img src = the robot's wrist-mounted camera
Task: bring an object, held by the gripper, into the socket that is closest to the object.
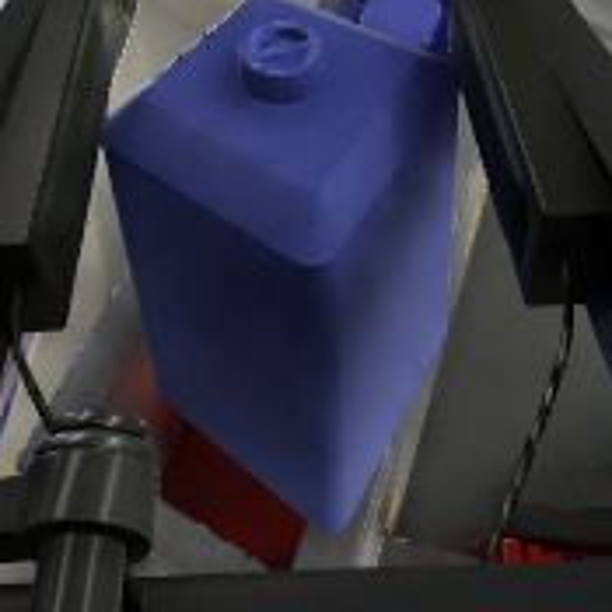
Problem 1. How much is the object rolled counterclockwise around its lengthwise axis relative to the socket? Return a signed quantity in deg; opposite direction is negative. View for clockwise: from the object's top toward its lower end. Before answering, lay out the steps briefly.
Across its lower end, its midline runs from (220, 297) to (401, 423)
Matched to the socket, that would run from (210, 312) to (409, 404)
So it's rolled about 10° clockwise
So: -10

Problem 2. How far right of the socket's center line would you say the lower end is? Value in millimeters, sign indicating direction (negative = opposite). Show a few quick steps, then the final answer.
Lower end at (303, 355), socket at (235, 377)
Gap along the axis ≈ 9.6 mm
Pushed straight in, it lands at (305, 372)
Its miss has a component of 70.1 px right
Scale that way ≈ 4.9 px/mm
Offset = 70.1 / 4.9 = 14.3 mm
So: 14.3

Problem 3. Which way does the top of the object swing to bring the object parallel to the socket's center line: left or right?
Left

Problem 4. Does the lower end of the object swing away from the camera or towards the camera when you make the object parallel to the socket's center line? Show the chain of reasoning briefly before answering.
Lower end at (303, 355)
50 mm back along its center line: (289, 176)
If it were straight, that would be at (291, 239)
The difference has a component of 65.2 px away from the camera
At about 6.02 px/mm, that's 65.2 / 6.02 = 10.8 mm
Its top leans asin(10.8 / 50) = 12° that way, so its lower end points towards the camera
So: Away

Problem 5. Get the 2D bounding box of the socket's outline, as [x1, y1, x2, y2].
[78, 226, 379, 581]

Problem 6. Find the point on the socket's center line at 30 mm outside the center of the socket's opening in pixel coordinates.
(219, 319)

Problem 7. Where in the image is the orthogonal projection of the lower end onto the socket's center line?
(230, 360)
